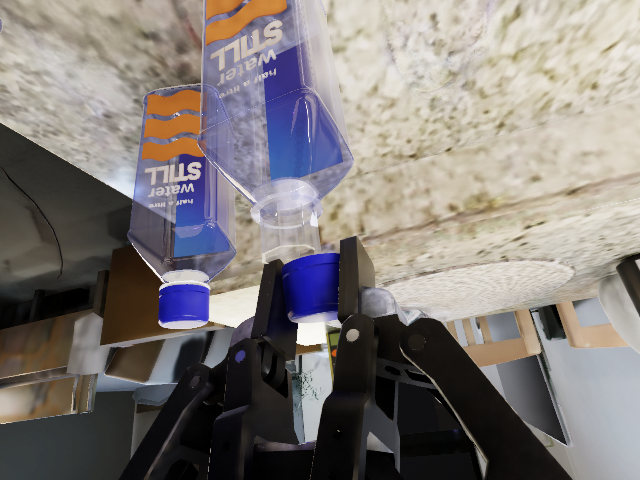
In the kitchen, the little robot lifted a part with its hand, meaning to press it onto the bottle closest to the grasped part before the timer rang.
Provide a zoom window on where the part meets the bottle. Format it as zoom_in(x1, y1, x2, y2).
zoom_in(240, 200, 400, 360)
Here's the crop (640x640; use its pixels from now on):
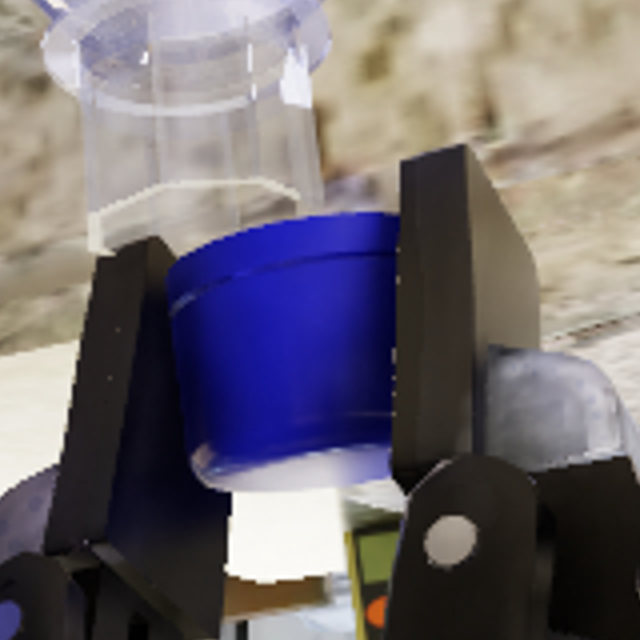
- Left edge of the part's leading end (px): [165, 282]
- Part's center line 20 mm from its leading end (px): [337, 446]
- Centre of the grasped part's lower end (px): [310, 262]
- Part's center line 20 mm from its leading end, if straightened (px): [332, 445]
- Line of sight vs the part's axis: 73°
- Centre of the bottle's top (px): [205, 226]
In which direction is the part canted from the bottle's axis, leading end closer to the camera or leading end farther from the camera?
Closer
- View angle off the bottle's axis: 68°
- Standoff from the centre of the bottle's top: 3 mm
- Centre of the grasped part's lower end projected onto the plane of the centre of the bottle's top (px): [307, 234]
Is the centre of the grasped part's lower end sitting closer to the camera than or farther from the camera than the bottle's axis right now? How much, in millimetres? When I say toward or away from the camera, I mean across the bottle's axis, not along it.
Farther, 5 mm
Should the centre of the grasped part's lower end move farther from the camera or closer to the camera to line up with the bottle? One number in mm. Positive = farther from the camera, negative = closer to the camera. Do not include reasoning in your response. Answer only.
-5
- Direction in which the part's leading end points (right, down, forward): [-0.14, -0.92, 0.35]
